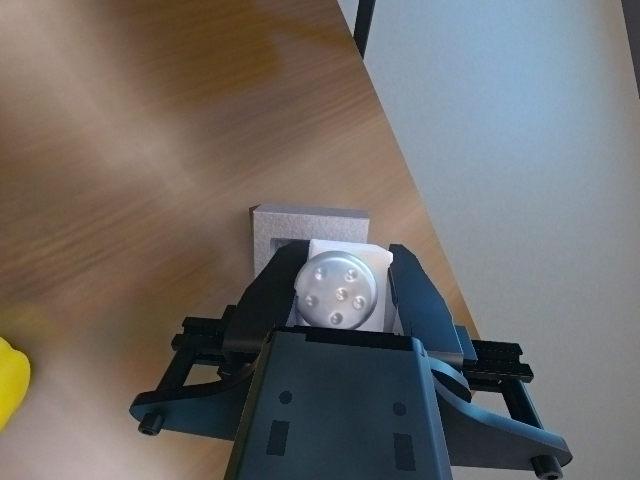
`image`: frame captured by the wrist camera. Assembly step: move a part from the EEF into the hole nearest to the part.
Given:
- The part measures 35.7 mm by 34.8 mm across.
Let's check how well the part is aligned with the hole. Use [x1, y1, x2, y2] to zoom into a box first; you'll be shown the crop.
[210, 150, 500, 440]
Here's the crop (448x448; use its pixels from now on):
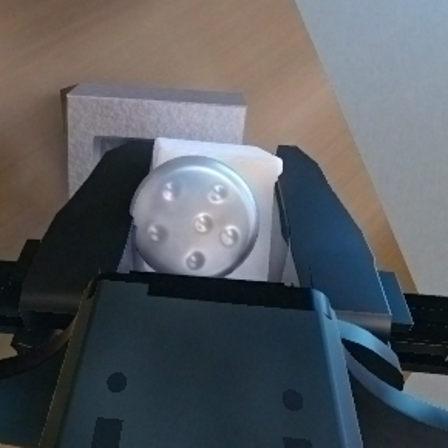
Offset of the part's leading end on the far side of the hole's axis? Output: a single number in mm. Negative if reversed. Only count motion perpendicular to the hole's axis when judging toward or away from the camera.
-4.0
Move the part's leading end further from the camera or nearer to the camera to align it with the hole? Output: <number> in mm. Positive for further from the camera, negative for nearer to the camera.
4.0
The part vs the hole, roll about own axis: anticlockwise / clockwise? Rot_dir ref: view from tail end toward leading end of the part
clockwise
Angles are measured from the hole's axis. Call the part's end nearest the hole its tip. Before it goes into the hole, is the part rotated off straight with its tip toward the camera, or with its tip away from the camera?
It's rotated with its tip away from the camera.
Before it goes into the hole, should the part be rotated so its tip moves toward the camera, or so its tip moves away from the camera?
It should be rotated so its tip moves toward the camera.
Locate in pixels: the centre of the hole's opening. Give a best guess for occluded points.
(143, 187)
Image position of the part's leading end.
(200, 193)
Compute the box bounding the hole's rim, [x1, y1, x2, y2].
[90, 134, 199, 237]
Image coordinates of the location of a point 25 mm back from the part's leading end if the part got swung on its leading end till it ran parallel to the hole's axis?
(201, 229)
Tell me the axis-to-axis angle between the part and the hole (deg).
18
